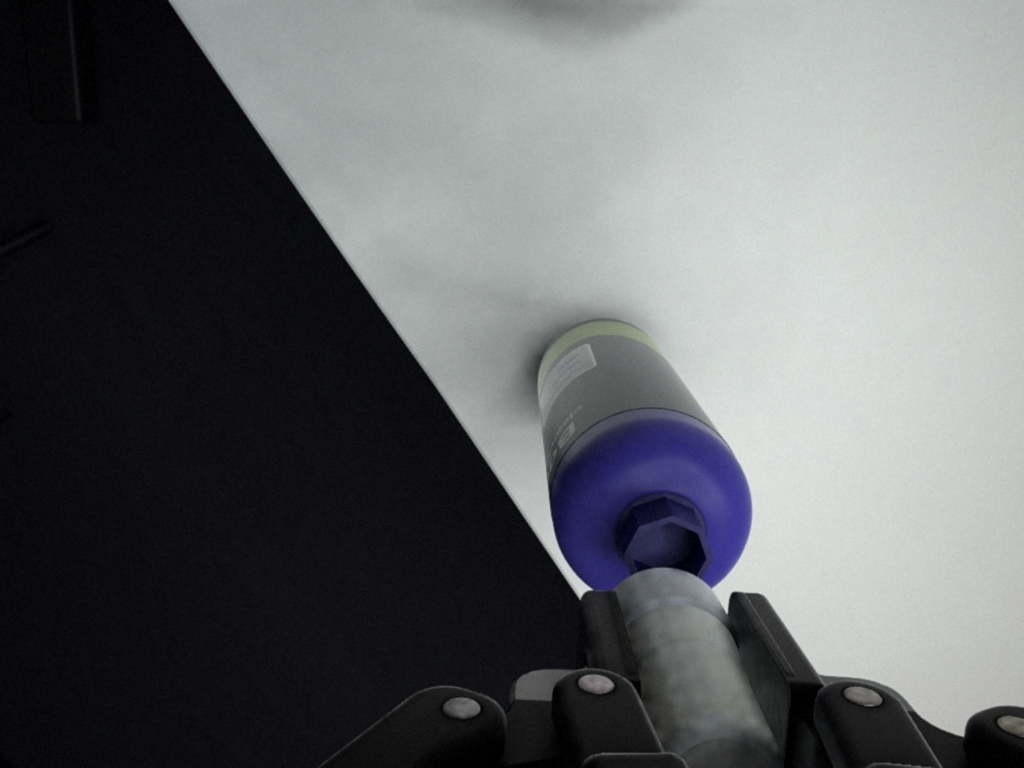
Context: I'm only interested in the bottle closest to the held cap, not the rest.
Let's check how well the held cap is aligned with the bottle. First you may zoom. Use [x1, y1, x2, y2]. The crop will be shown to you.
[460, 368, 860, 768]
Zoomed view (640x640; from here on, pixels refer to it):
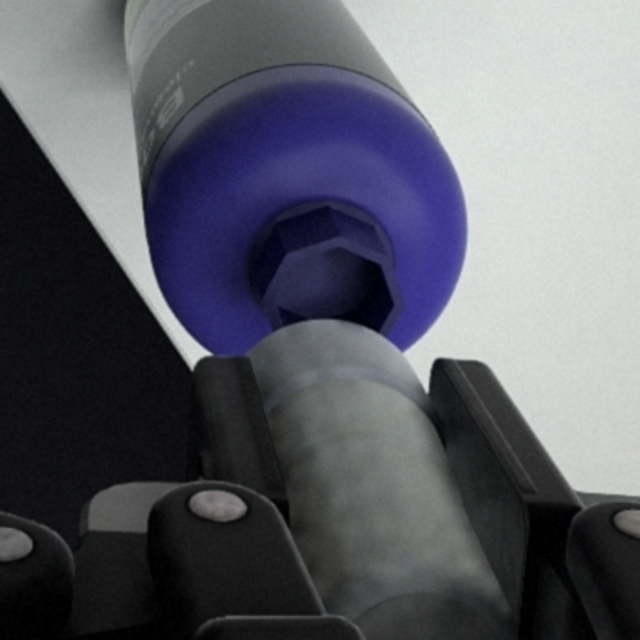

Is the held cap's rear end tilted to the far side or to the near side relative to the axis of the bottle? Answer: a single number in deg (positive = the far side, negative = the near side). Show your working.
Leading end at (321, 414)
30 mm back along its center line: (369, 543)
If it were straight, that would be at (369, 570)
The difference has a component of 24.9 px to the near side
At about 8.47 px/mm, that's 24.9 / 8.47 = 2.9 mm
Its rear end leans asin(2.9 / 30) = 6° that way, so its leading end points to the far side
Answer: -6

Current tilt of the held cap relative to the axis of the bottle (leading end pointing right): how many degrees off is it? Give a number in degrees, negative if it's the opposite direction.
-2

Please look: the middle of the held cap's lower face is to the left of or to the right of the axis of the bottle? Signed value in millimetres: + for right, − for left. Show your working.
Leading end at (321, 414), bottle at (333, 301)
Gap along the axis ≈ 23.9 mm
Pushed straight on, it lands at (293, 323)
Its miss has a component of 44.9 px left
Scale that way ≈ 7.24 px/mm
Offset = 44.9 / 7.24 = 6.2 mm
Answer: -6.2

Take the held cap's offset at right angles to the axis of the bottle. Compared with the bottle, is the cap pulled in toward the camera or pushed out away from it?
Pushed out

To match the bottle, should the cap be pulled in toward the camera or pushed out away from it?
Pulled in

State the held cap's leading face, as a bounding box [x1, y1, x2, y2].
[219, 317, 423, 509]

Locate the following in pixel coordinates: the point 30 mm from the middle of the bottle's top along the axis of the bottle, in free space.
(376, 417)

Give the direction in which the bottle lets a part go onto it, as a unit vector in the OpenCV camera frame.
[0.00, -0.26, 0.96]

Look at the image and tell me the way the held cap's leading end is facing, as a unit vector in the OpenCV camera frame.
[0.00, -0.16, 0.99]

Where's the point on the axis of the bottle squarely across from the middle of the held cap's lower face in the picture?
(366, 390)
